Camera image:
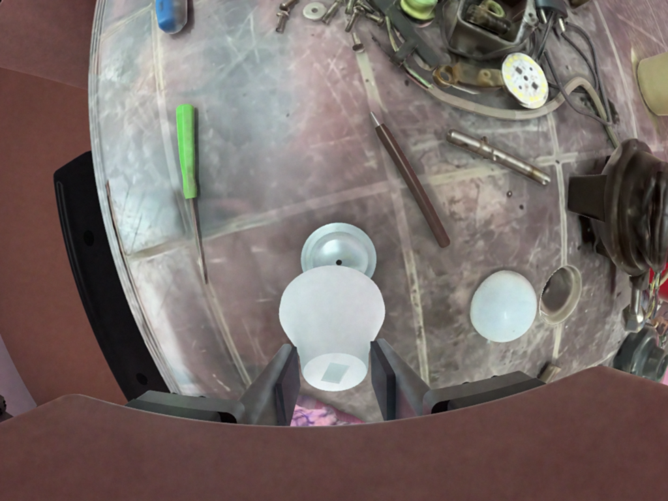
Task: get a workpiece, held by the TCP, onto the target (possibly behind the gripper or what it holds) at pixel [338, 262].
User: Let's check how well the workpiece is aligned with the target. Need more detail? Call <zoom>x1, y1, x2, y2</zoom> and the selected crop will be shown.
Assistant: <zoom>190, 180, 420, 410</zoom>
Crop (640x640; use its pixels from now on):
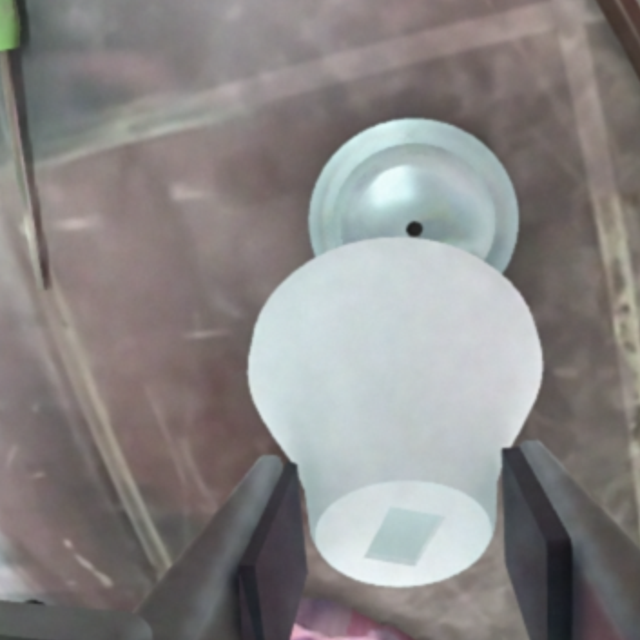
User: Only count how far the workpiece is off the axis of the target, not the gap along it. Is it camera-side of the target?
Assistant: No.
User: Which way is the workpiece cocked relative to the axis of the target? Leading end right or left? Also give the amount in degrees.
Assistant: Left, 1.1°
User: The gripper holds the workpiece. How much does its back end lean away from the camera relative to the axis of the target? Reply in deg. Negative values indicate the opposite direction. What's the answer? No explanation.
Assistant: 14.6
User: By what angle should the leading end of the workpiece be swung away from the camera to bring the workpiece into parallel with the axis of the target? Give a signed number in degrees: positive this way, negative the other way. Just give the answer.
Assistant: 14.6
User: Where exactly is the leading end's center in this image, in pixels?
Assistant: (394, 355)
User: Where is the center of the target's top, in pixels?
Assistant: (414, 229)
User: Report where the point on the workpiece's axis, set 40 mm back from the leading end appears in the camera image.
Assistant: (401, 505)
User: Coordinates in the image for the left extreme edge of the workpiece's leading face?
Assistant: (254, 360)
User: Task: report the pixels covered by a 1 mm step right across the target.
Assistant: 4.3
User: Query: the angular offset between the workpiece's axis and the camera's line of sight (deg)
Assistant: 39.0°
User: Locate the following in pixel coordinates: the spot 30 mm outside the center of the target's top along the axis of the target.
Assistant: (418, 270)
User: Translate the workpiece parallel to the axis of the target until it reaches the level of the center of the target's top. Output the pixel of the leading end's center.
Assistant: (394, 302)
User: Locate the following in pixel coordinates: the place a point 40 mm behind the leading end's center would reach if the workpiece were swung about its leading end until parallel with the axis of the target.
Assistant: (394, 459)
